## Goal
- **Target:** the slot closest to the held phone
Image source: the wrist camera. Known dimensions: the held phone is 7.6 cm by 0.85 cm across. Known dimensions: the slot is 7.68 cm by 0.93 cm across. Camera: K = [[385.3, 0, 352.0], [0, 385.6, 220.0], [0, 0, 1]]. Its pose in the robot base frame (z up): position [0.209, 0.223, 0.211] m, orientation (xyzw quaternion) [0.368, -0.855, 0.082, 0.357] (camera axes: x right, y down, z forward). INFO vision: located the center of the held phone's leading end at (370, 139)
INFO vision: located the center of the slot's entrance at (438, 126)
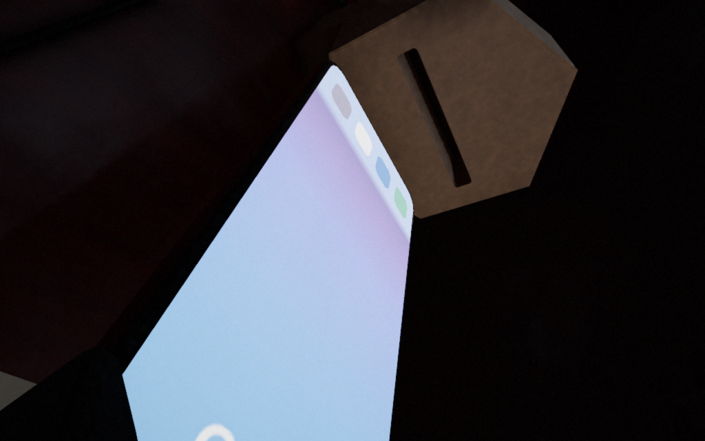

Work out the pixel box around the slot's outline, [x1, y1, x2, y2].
[395, 46, 472, 188]
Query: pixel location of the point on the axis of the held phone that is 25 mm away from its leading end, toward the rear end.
(361, 170)
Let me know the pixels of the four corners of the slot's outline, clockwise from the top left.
(395, 56), (416, 46), (472, 182), (455, 188)
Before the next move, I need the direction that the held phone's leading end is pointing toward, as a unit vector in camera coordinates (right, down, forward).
[0.18, -0.63, 0.75]
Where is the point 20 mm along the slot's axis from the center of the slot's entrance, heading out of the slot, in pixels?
(439, 148)
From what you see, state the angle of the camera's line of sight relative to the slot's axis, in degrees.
29
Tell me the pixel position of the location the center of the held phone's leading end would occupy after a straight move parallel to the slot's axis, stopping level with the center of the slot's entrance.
(375, 112)
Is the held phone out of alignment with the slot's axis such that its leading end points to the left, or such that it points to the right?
Right
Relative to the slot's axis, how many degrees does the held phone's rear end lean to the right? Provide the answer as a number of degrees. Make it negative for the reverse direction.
-3
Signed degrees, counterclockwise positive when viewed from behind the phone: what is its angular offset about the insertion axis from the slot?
+2
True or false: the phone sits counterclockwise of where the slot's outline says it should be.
True.
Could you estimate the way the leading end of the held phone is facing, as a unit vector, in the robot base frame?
[-0.06, -0.86, -0.50]
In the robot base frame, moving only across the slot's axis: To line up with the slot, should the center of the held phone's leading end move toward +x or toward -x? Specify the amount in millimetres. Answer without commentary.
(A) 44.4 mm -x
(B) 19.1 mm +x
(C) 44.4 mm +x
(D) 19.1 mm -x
D
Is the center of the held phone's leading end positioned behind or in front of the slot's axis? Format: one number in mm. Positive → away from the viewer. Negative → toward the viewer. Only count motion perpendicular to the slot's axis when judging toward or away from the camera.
-6.9
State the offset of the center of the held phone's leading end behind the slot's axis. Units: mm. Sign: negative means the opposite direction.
-6.9
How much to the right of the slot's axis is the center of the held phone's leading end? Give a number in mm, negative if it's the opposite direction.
-29.8
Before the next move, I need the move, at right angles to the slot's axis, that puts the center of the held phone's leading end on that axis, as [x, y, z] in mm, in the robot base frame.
[-19.1, -12.7, 20.2]
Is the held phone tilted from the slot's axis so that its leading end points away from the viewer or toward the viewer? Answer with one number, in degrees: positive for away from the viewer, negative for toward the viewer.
3
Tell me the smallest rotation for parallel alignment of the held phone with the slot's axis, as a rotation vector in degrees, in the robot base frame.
[2, -2, 3]
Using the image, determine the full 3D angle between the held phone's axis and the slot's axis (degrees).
4
